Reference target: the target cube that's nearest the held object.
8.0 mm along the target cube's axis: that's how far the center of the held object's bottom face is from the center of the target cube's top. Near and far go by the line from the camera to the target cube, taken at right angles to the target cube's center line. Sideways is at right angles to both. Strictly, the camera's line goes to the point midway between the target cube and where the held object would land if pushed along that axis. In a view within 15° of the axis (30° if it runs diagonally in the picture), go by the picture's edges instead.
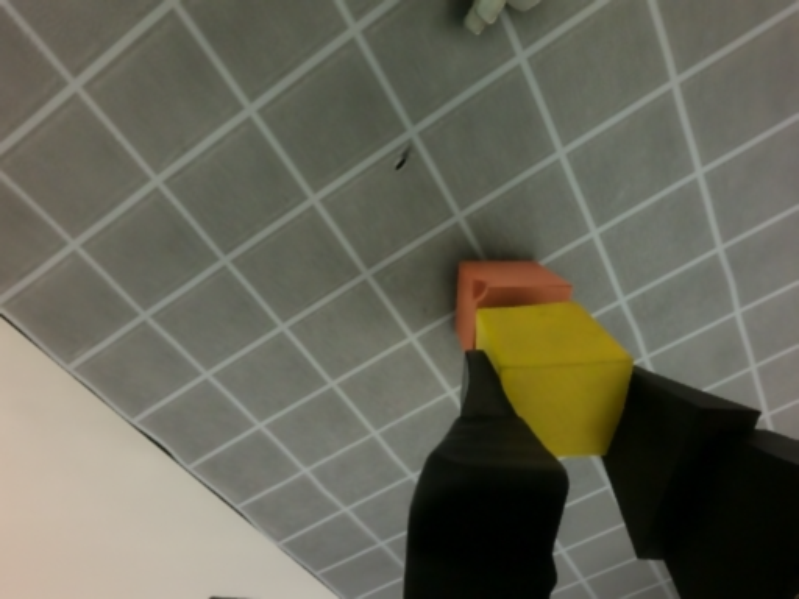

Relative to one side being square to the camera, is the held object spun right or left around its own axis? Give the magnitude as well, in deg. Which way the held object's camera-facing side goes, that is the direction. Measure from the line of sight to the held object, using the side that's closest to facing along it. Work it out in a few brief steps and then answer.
Across its leading end, its midline runs from [475, 349] to [570, 345]
Square to the camera, that would run from [479, 366] to [568, 327]
So it's rolled about 26° right
Answer: 26° right
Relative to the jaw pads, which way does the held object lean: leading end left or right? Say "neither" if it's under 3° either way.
neither
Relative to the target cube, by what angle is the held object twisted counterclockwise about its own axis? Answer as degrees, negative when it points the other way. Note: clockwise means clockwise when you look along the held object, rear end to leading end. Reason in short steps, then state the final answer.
Across its leading end, its midline runs from [475, 349] to [570, 345]
Matched to the target cube, that would run from [475, 347] to [570, 348]
So it's rolled about 4° counterclockwise
Answer: 4
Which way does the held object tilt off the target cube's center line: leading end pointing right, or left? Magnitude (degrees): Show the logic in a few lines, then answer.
Leading end at [522, 347]
30 mm back along its center line: [551, 402]
If it were straight, that would be at [560, 400]
The difference has a component of 9.0 px left
At about 3.58 px/mm, that's 9.0 / 3.58 = 2.5 mm
Its rear end leans asin(2.5 / 30) = 5° that way, so its leading end points right
Answer: 5° right
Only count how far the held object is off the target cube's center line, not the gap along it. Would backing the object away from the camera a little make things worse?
Yes
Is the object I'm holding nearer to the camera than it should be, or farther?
It's farther than it should be.
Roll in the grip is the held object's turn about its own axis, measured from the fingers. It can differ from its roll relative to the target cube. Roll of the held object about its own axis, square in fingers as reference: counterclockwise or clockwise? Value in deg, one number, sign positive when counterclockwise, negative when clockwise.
6
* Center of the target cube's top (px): [520, 329]
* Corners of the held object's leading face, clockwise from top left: [475, 305], [577, 300], [565, 385], [474, 389]
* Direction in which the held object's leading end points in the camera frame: [0.04, -0.40, 0.91]
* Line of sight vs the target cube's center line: 34°
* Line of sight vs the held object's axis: 35°
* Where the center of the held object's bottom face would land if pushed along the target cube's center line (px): [514, 337]
